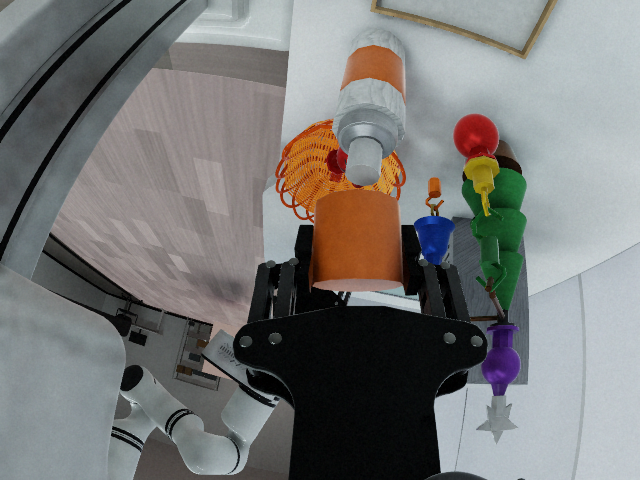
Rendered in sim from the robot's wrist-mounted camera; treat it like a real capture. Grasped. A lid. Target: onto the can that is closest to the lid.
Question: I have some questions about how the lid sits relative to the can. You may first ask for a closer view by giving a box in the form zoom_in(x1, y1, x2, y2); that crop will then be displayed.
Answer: zoom_in(260, 140, 450, 330)
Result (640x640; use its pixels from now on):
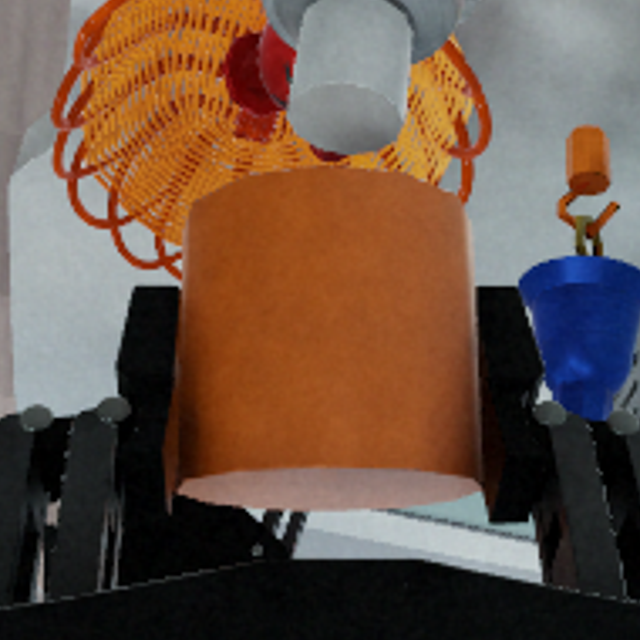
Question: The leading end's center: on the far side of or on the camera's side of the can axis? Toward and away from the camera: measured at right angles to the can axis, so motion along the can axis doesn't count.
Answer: far side
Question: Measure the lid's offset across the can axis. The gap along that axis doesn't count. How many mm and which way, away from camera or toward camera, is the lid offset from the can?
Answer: 4 mm away from the camera.
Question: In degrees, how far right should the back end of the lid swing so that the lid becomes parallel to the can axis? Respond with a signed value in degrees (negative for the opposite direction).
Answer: -8
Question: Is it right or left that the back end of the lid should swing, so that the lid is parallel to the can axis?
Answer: left
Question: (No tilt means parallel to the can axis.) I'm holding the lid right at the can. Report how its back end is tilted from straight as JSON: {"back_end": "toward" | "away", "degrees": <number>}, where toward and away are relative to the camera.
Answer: {"back_end": "away", "degrees": 10}
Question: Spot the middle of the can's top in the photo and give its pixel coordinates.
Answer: (344, 120)
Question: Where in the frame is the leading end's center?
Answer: (327, 225)
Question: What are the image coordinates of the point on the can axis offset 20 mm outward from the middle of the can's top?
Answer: (329, 228)
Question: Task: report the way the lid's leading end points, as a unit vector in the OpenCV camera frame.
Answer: [0.02, -0.96, 0.28]
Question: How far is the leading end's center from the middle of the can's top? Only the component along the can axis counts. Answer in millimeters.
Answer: 17 mm
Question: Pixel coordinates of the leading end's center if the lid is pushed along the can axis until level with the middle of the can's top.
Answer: (339, 133)
